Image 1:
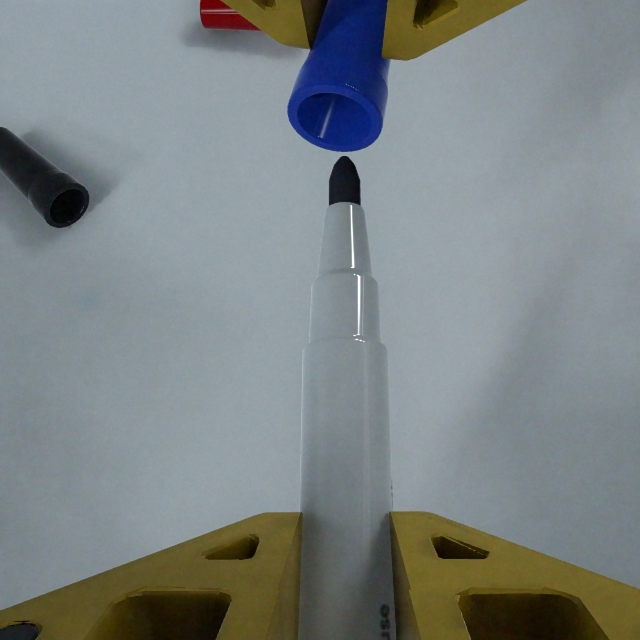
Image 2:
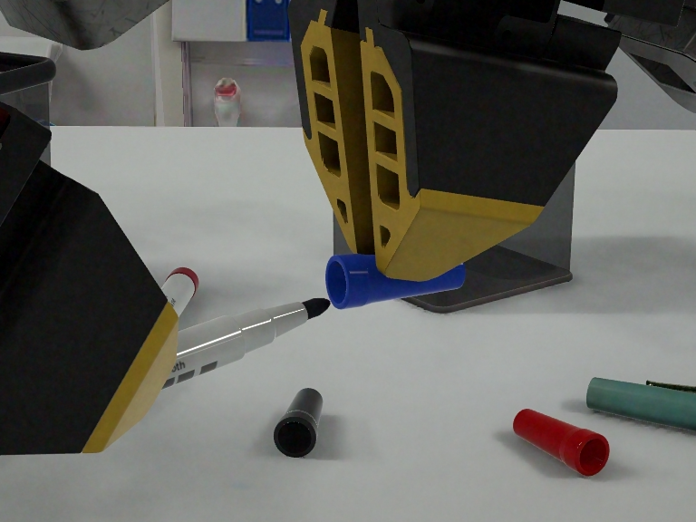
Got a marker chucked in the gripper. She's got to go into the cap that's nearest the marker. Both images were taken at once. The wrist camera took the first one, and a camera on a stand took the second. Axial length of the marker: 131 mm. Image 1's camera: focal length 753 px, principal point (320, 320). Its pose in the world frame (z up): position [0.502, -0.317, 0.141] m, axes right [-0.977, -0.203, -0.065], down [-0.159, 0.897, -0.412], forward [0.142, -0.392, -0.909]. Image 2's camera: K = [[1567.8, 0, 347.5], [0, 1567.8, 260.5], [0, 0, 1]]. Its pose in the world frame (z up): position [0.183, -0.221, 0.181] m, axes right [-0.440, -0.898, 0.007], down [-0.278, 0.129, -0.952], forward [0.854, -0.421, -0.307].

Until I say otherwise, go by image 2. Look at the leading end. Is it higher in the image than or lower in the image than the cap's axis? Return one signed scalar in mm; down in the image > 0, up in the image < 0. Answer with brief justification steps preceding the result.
Leading end at (329, 302), cap at (336, 282)
Gap along the axis ≈ 2.7 mm
Pushed straight in, it lands at (339, 301)
Its miss has a component of 18.8 px down in the image
Scale that way ≈ 3.97 px/mm
Offset = 18.8 / 3.97 = 4.7 mm
Answer: 4.7

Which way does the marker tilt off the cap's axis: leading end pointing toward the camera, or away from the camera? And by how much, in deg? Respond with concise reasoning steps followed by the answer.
If it were straight, the marker would be seen about 65° from end-on
It's seen about 58° from end-on
Its back end leans 65 - 58 = 7° toward the camera, so its leading end points away from the camera
Answer: Away, 7°

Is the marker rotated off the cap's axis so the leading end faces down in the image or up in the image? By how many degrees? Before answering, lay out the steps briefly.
Leading end at (329, 302)
30 mm back along its center line: (229, 338)
If it were straight, that would be at (217, 314)
The difference has a component of 25.1 px down in the image
At about 4.14 px/mm, that's 25.1 / 4.14 = 6.1 mm
Its back end leans asin(6.1 / 30) = 12° that way, so its leading end points up in the image
Answer: Up, 12°
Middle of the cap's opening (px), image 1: (334, 120)
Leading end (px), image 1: (344, 157)
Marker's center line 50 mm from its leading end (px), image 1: (346, 510)
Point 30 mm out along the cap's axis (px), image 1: (286, 304)
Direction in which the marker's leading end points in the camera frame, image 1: [0.01, -0.95, 0.32]
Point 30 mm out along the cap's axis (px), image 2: (225, 293)
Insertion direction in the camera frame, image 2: [0.90, -0.09, 0.43]
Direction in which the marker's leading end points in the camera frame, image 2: [0.79, -0.28, 0.54]
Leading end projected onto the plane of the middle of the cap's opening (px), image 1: (347, 142)

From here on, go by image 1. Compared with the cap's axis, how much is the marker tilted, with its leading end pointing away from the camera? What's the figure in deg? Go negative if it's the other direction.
-6

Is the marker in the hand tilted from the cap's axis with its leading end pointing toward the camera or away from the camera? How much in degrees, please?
Toward, 6°
